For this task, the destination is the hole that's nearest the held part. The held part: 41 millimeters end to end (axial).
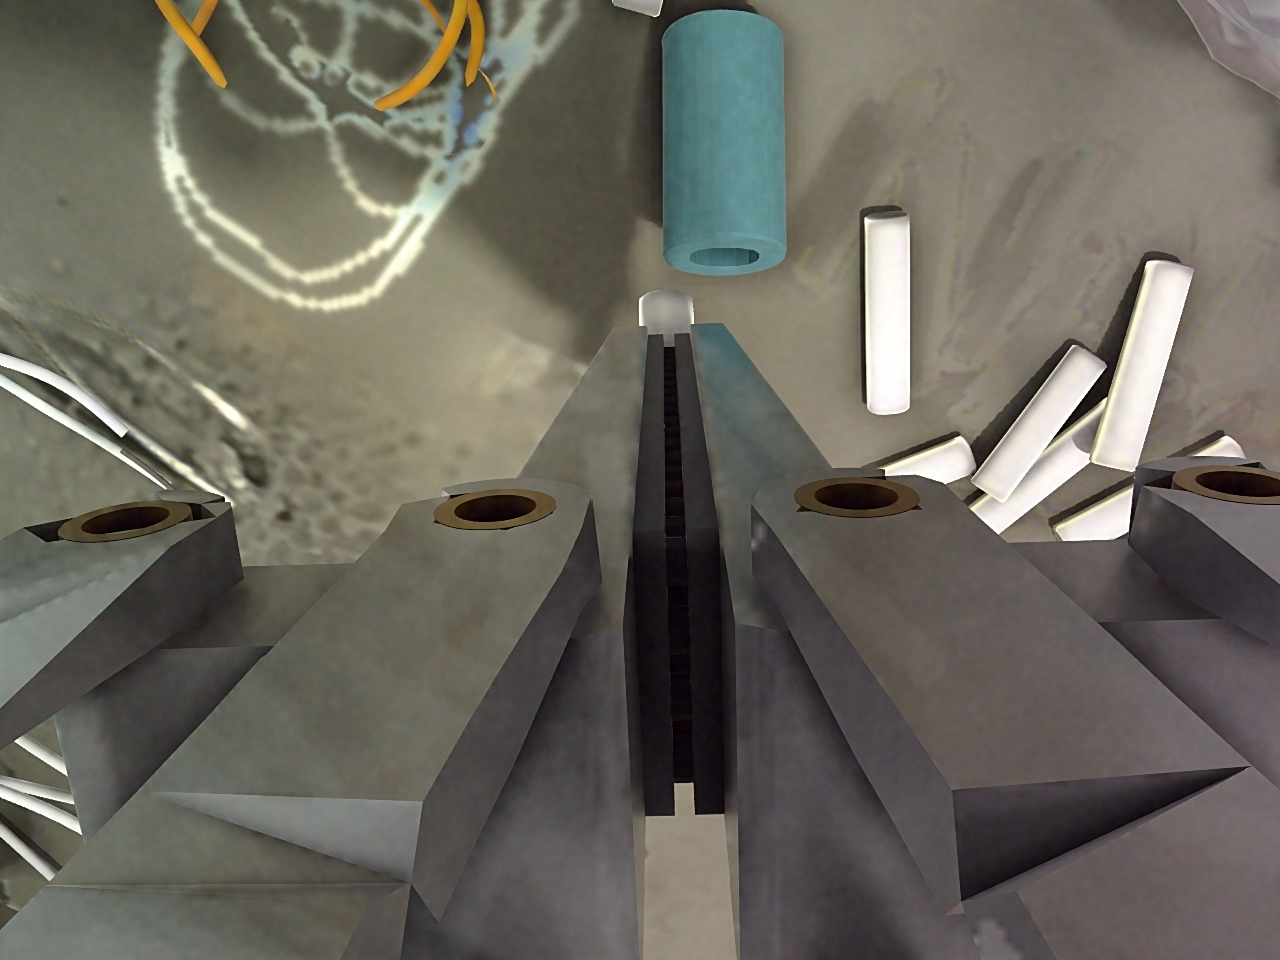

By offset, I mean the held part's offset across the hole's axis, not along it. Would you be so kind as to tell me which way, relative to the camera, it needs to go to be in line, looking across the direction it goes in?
Away from the camera
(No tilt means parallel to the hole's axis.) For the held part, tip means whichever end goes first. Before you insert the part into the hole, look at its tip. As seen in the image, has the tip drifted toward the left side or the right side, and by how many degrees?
The left side, 2.4 degrees
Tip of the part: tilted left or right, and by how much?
Left by 2.4°
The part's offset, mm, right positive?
-8.7 mm
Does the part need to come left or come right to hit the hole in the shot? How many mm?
Right, 8.7 mm
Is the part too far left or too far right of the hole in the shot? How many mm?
Left, 8.7 mm
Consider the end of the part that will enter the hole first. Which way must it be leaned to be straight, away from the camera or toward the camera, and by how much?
Toward the camera, 14.2°
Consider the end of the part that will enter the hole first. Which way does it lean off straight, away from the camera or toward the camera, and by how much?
Away from the camera, 14.2°
